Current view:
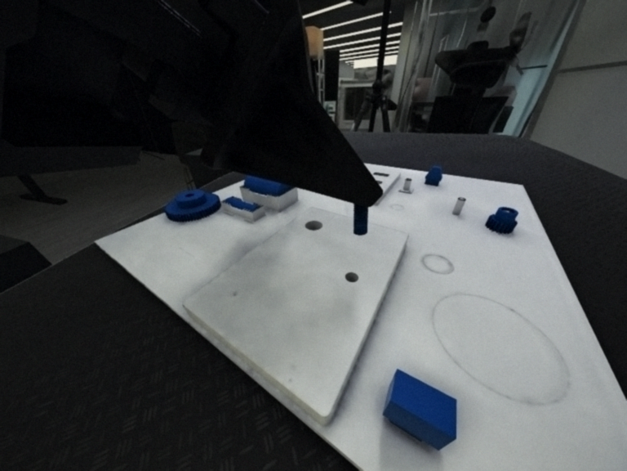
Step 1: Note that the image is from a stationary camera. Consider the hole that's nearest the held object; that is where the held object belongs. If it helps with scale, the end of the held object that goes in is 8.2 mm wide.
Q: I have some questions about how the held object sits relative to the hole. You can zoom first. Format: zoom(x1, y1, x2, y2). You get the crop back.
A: zoom(300, 200, 410, 310)
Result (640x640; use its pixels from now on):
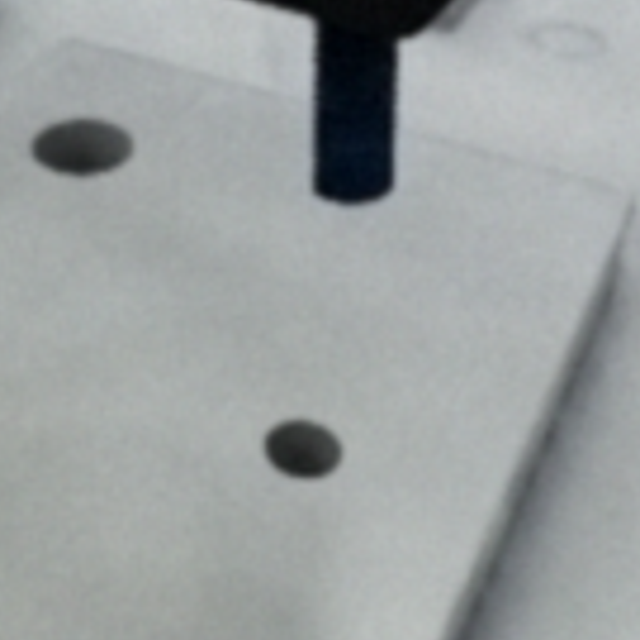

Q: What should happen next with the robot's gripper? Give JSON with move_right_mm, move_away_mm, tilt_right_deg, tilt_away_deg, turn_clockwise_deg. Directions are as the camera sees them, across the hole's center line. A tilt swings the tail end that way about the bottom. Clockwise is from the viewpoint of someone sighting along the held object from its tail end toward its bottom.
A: {"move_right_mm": -2.0, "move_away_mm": -3.6, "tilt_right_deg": 5, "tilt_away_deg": -9, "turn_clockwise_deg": 0}
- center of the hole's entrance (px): [303, 448]
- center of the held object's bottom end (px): [353, 188]
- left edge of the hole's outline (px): [265, 442]
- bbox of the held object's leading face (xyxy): [313, 171, 393, 205]
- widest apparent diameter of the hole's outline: 77 px
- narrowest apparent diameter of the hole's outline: 55 px
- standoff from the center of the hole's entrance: 35.3 mm
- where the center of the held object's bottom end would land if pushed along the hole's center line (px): [322, 429]
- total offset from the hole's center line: 4.1 mm
